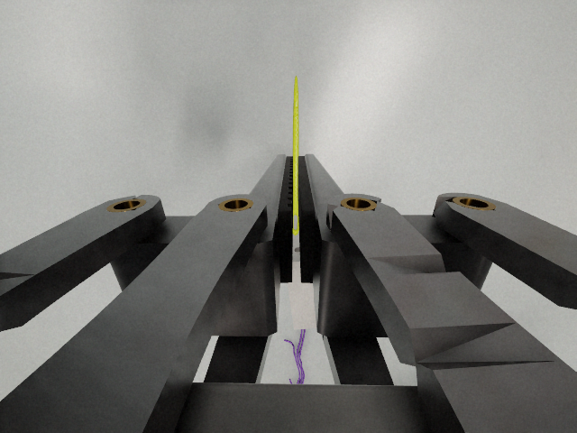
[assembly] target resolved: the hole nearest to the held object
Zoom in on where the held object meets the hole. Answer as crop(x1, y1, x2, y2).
crop(230, 150, 340, 260)
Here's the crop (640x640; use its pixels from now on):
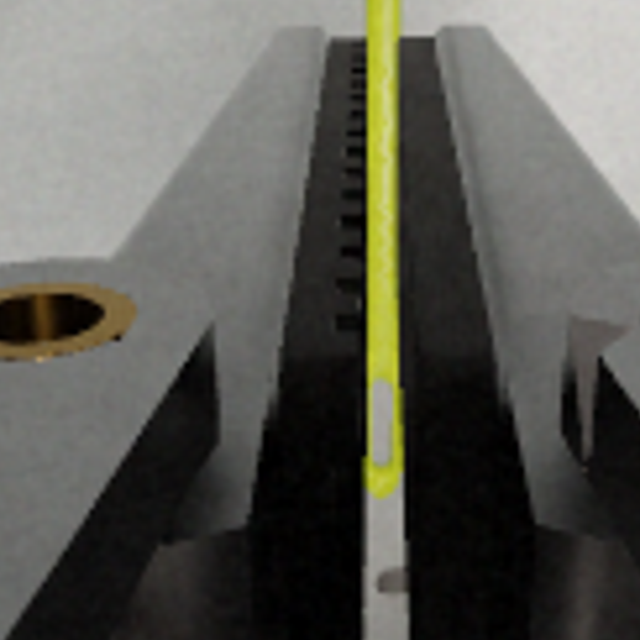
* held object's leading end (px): [380, 496]
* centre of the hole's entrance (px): [408, 580]
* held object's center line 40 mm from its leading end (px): [382, 52]
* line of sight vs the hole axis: 57°
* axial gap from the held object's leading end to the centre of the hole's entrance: 7 mm
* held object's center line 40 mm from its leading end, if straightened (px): [330, 55]
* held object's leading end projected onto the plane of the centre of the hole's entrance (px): [387, 558]

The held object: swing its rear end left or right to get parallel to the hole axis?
left

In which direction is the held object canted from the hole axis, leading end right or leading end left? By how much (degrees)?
left, 6°

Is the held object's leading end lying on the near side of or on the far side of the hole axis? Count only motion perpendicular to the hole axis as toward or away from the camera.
far side

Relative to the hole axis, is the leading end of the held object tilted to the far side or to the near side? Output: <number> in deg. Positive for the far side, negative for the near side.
0
